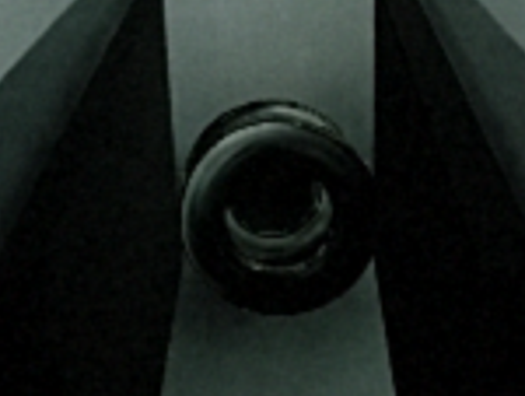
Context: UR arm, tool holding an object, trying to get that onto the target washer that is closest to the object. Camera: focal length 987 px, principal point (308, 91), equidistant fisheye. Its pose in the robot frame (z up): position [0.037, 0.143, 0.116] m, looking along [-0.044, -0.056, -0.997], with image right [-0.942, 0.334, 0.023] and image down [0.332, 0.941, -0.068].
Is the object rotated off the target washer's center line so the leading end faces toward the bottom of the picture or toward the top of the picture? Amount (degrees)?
Can't tell exactly from this view: probably between 31 degrees up and 14 degrees down. A closer look or another angle would help.

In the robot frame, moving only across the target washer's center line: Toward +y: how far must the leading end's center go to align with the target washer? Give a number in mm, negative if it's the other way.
-2.5

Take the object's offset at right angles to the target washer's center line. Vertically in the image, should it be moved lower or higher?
Higher

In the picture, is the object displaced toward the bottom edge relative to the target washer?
Yes

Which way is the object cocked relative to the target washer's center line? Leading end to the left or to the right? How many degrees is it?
Can't tell exactly from this view: probably between 5 degrees left and 40 degrees right. I'd look again from closer, or from another side.

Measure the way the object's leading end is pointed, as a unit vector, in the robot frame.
[-0.05, -0.14, -0.99]

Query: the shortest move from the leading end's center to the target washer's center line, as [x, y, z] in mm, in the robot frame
[0.0, -2.5, 0.0]
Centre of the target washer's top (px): (272, 188)
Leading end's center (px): (279, 215)
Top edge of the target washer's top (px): (272, 98)
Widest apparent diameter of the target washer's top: 178 px
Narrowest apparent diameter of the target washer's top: 175 px
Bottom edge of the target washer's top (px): (272, 277)
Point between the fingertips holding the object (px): (276, 125)

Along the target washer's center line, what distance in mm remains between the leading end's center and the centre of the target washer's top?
Hard to tell from nearly end-on: probably 8 to 20 mm. A look from the side would help.
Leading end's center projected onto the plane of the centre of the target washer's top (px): (280, 209)
